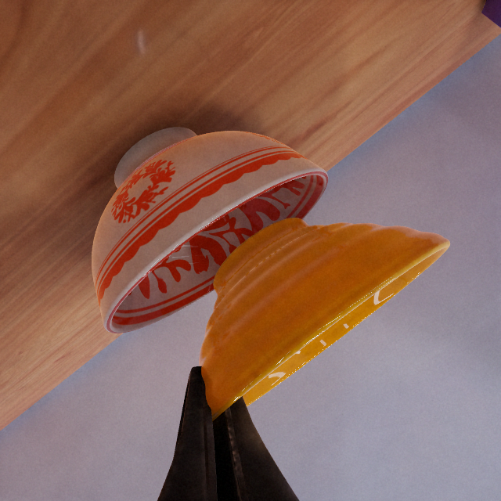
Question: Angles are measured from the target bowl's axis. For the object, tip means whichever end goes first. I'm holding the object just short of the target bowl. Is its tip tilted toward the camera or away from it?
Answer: Away from the camera.
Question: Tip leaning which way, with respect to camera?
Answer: Away from the camera.
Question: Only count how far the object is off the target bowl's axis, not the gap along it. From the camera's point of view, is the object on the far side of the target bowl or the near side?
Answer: The far side
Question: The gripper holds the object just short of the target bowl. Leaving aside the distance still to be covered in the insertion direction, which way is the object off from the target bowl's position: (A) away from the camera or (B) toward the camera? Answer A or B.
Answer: A
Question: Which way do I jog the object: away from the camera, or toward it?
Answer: toward
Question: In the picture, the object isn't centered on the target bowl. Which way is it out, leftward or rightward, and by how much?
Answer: Rightward, 14 mm
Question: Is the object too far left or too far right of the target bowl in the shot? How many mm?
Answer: Right, 14 mm
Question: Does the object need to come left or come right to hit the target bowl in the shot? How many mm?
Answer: Left, 14 mm
